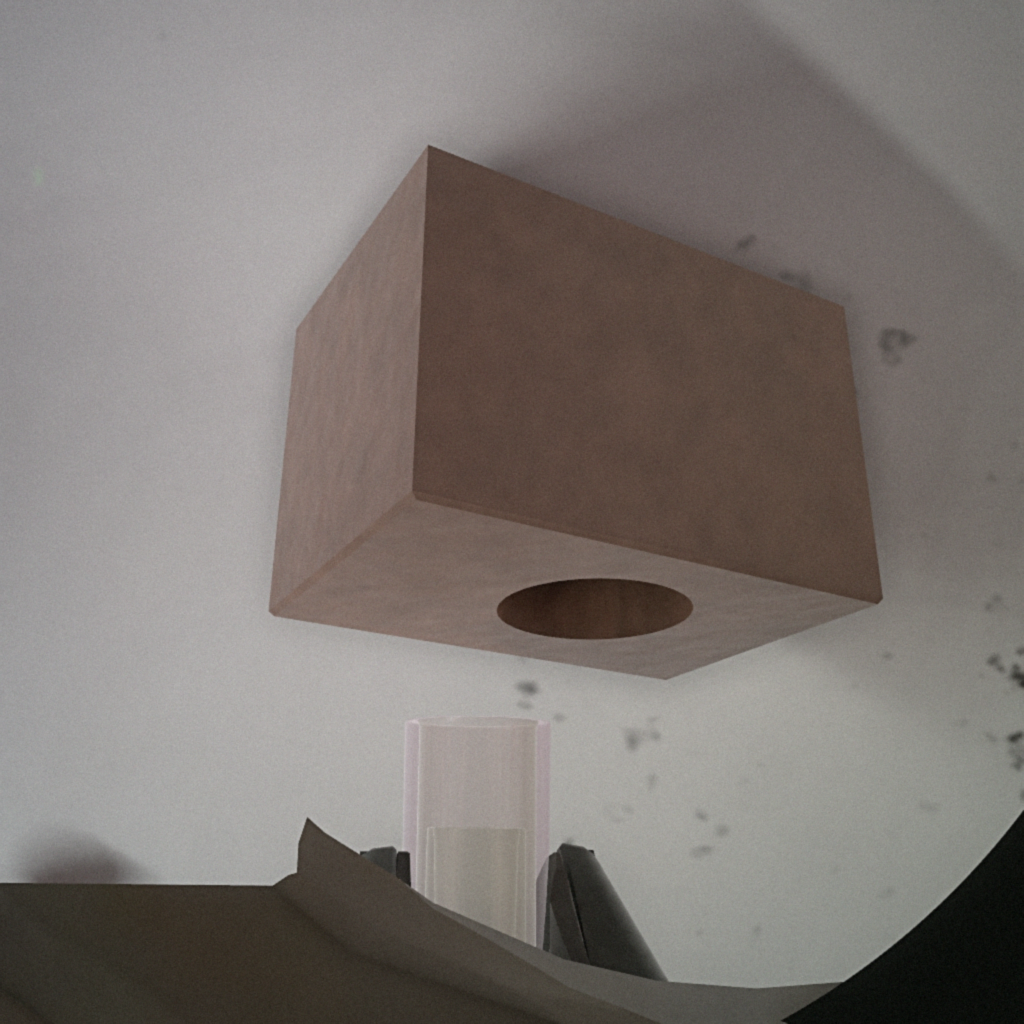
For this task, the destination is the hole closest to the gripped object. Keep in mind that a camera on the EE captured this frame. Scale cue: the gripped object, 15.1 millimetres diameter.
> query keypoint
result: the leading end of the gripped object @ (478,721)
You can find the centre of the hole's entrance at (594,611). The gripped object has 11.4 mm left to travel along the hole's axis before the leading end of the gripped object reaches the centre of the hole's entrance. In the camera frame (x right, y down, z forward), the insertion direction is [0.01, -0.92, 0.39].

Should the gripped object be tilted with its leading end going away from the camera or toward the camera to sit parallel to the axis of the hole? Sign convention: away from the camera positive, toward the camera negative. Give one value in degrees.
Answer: 8
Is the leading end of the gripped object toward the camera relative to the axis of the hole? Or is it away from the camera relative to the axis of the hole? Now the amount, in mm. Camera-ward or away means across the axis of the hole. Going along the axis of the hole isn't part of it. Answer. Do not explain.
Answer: 1.8 mm away
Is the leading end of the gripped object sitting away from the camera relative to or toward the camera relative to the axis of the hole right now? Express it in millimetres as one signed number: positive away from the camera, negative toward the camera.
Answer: 1.8
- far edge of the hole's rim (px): (590,639)
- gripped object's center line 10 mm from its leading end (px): (476,821)
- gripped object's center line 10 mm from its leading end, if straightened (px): (476,820)
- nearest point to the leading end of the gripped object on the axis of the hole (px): (597,717)
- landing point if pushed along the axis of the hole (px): (480,616)
